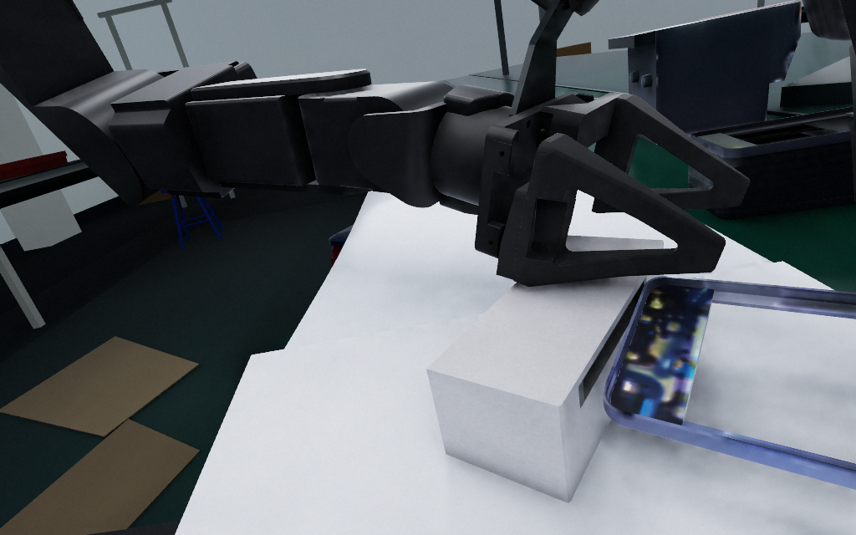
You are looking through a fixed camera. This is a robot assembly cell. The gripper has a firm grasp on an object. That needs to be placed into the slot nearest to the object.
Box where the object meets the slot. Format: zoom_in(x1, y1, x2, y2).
zoom_in(436, 115, 856, 535)
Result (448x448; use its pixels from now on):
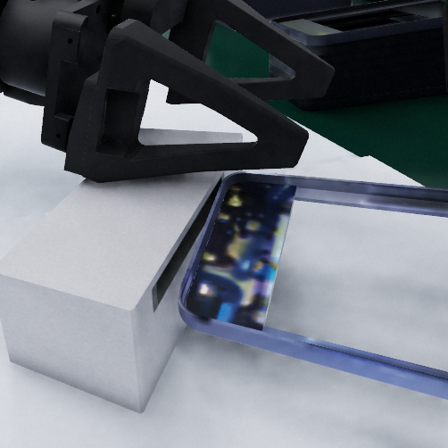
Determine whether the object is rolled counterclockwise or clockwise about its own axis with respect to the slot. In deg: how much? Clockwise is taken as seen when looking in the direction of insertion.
11 deg counterclockwise
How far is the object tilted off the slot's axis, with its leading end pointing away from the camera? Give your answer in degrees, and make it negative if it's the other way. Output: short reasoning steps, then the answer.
If it were straight, the object would be seen about 76° from end-on
It's seen about 77° from end-on
Its tail end leans 77 - 76 = 1° farther from the camera, so its leading end points closer to the camera
So: -1
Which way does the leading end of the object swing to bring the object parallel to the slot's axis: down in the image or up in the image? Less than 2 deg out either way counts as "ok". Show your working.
Leading end at [202, 237]
50 mm back along its center line: [370, 266]
If it were straight, that would be at [370, 267]
The difference has a component of 0.7 px up in the image
At about 3.23 px/mm, that's 0.7 / 3.23 = 0.2 mm
Its tail end leans asin(0.2 / 50) = 0° that way
So: ok
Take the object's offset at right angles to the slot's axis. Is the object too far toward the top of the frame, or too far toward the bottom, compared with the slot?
Too far toward the bottom
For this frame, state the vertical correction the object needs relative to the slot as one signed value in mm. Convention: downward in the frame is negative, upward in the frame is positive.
+1.7 mm
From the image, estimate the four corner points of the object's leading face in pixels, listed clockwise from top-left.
[223, 174], [224, 188], [175, 314], [173, 301]
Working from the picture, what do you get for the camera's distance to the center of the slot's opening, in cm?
20.4 cm
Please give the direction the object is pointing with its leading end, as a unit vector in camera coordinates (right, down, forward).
[-0.80, -0.09, 0.59]
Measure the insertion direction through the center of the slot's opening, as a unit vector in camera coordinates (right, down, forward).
[-0.79, -0.09, 0.61]
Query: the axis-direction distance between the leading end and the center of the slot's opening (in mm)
3.0
